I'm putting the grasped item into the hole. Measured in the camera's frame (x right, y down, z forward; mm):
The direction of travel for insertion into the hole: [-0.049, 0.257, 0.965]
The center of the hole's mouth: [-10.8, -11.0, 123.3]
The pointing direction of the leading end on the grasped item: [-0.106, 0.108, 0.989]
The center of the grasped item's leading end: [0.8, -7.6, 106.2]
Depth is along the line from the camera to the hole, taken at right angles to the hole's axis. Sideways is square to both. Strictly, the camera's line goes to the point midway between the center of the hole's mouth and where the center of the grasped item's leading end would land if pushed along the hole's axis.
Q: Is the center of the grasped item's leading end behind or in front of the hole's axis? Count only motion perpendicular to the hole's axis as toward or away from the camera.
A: in front
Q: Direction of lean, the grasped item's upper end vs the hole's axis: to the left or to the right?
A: right
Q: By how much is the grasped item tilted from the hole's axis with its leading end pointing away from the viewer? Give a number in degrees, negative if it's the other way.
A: 9
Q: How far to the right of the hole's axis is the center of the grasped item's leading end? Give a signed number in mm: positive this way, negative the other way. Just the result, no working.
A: 10.9
